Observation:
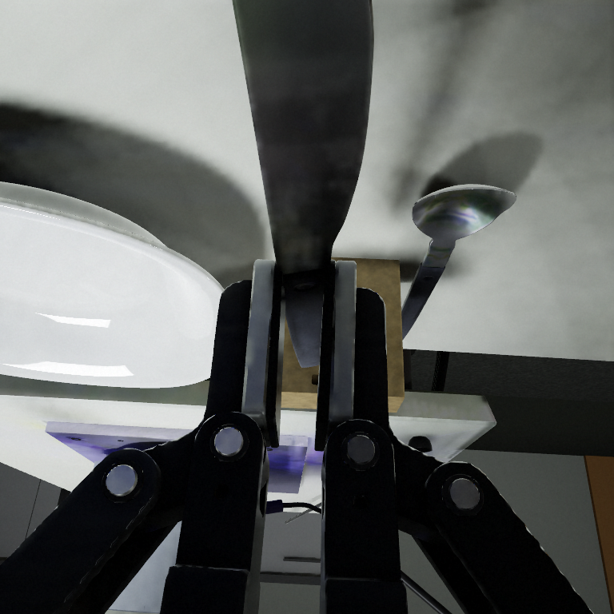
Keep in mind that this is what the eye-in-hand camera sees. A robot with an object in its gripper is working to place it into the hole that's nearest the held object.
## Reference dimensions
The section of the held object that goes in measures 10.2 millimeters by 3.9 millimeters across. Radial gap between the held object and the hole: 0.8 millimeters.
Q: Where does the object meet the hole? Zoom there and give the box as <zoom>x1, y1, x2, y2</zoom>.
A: <zoom>260, 280, 370, 390</zoom>
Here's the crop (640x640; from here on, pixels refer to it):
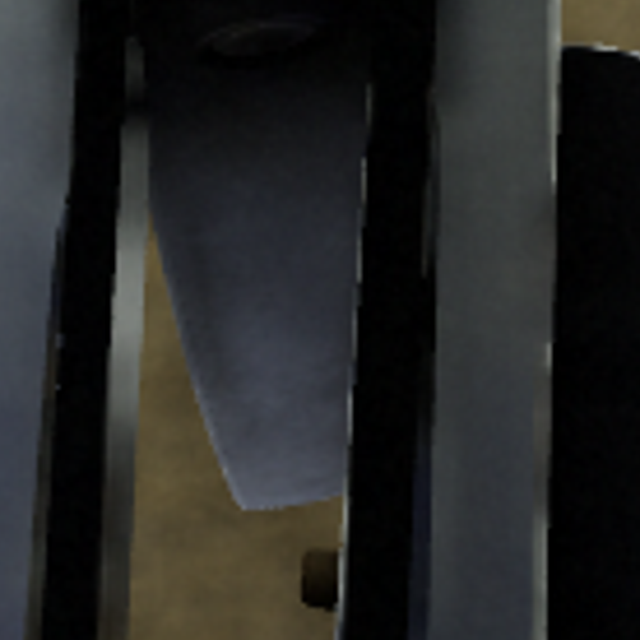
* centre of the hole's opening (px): [373, 583]
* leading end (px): [295, 483]
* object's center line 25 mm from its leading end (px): [290, 414]
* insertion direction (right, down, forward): [-0.01, 0.45, 0.89]
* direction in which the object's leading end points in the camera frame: [0.02, 0.28, 0.96]
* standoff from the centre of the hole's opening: 27.2 mm
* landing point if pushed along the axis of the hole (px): [289, 603]
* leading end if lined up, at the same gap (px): [388, 461]
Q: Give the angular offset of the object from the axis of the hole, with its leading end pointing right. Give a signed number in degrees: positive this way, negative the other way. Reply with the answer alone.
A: +0.9
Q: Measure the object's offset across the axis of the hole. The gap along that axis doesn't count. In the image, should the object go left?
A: No
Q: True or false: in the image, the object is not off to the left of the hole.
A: False
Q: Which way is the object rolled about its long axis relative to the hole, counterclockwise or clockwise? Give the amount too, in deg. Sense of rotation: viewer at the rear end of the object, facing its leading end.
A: 11.9° counterclockwise
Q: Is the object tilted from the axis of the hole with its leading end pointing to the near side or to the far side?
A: far side
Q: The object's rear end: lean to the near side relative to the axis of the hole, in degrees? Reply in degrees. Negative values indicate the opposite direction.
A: +10.6
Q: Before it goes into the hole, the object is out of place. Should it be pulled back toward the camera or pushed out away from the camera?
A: Pushed out
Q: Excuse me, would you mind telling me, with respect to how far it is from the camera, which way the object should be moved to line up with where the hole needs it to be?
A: Farther from the camera
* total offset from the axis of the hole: 7.1 mm
